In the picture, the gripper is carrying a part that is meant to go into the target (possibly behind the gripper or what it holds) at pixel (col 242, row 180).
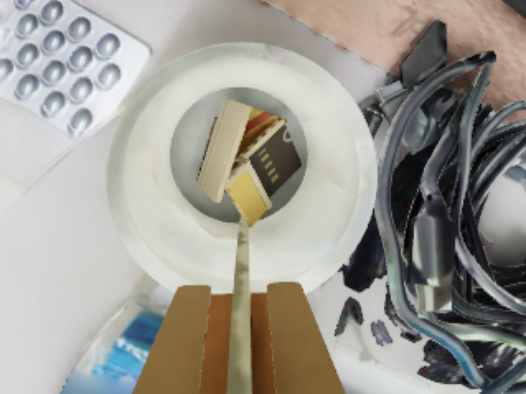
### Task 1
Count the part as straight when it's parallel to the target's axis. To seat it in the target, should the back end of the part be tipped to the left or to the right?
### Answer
right
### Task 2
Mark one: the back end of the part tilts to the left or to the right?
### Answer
left
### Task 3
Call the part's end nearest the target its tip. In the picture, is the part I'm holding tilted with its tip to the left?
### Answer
No
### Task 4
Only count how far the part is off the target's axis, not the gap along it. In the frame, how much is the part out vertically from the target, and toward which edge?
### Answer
8.5 mm, toward the bottom edge
